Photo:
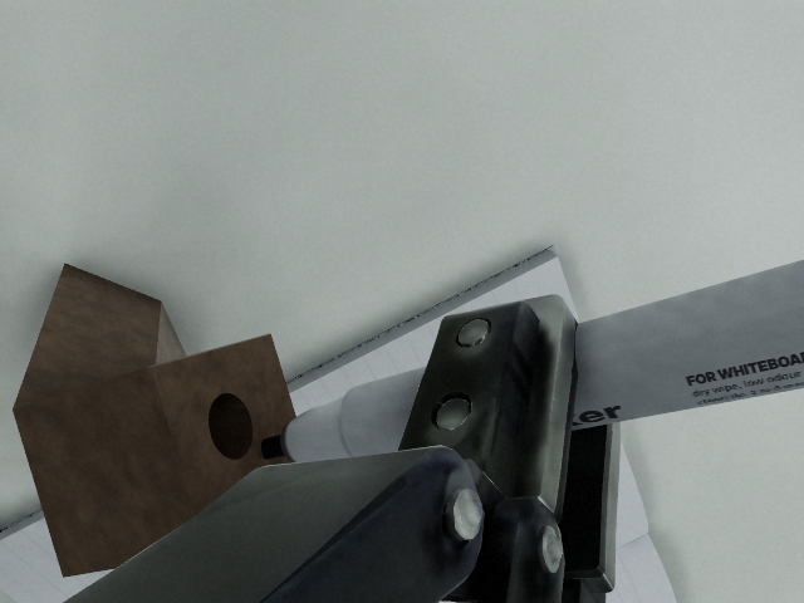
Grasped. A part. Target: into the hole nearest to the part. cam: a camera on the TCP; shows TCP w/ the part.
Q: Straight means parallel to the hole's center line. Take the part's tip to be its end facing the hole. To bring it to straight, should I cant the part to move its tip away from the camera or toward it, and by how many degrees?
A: Tip toward the camera, 6°
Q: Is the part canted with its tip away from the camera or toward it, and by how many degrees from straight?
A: Tip away from the camera, 6°
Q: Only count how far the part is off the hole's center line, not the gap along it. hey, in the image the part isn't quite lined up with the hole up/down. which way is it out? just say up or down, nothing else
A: down
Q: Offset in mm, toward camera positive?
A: -7.5 mm
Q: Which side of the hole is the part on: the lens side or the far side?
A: the far side
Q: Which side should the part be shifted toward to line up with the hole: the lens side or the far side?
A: the lens side
